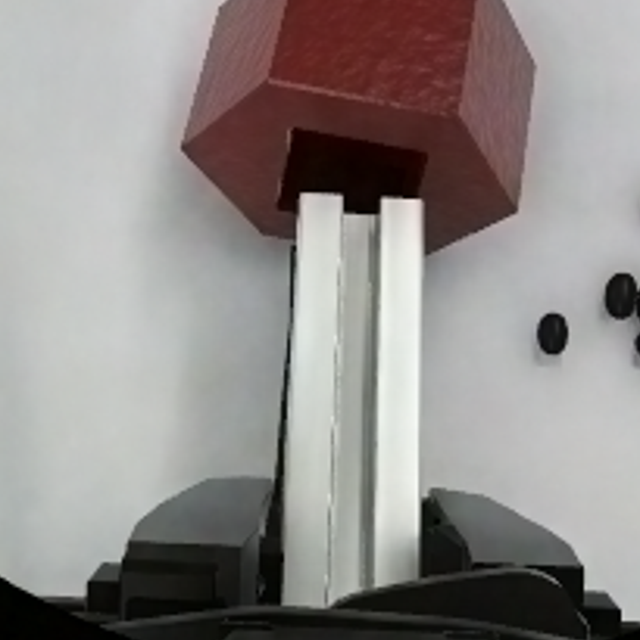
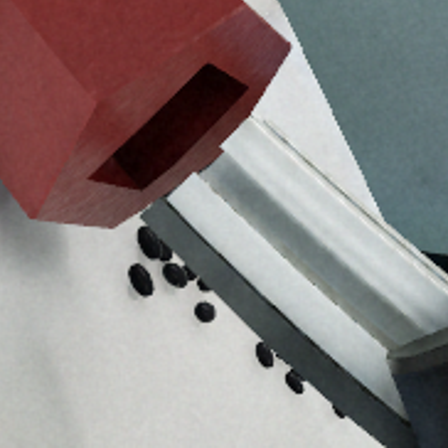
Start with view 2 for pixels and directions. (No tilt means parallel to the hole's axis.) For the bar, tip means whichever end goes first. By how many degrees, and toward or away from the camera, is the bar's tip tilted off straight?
8 degrees, toward the camera.
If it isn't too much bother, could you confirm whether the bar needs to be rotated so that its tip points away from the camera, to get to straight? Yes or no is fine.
Yes
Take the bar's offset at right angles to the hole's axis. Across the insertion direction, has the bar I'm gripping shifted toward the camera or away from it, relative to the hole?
It has shifted away from the camera.
